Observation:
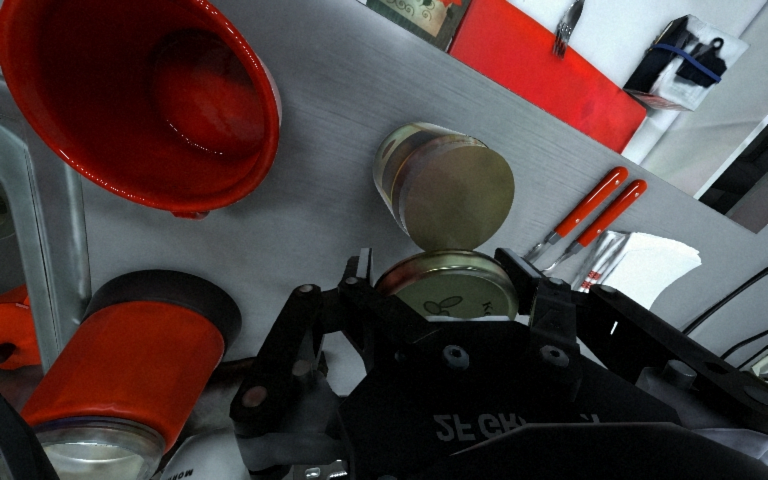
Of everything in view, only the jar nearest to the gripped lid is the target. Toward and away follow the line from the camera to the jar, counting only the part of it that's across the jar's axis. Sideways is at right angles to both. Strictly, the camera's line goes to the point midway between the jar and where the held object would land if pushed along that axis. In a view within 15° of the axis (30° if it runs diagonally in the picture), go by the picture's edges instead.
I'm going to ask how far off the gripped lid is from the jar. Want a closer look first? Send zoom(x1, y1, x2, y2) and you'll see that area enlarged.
zoom(260, 80, 620, 440)
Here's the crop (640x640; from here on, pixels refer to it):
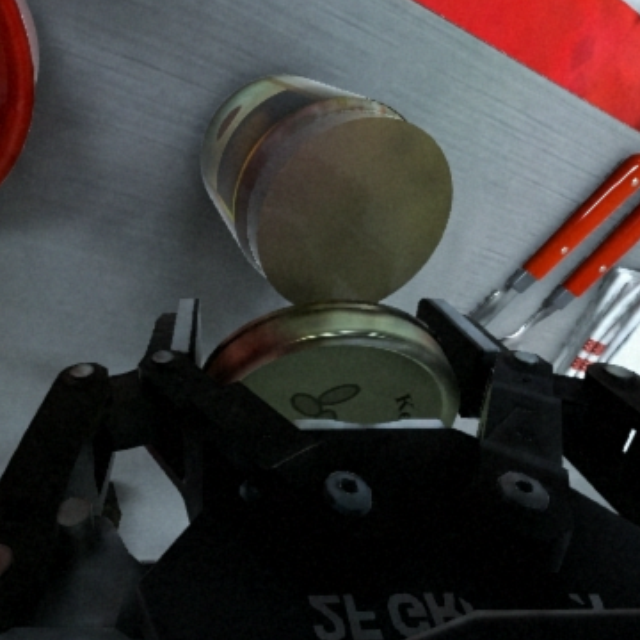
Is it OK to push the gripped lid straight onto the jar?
Not yet. Tilt the gripped lid's rear end 14° right, pivoting on its leading end. Move the gripped lid 41 mm right and 19 mm to the near side. Then slide it straight on.
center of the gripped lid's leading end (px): (320, 394)
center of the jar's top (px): (357, 225)
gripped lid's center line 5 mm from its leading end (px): (323, 408)
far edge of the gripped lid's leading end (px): (375, 451)
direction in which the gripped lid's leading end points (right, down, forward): [-0.02, -0.61, 0.79]
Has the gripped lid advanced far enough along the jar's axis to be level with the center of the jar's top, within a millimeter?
no
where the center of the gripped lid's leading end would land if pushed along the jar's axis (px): (285, 335)
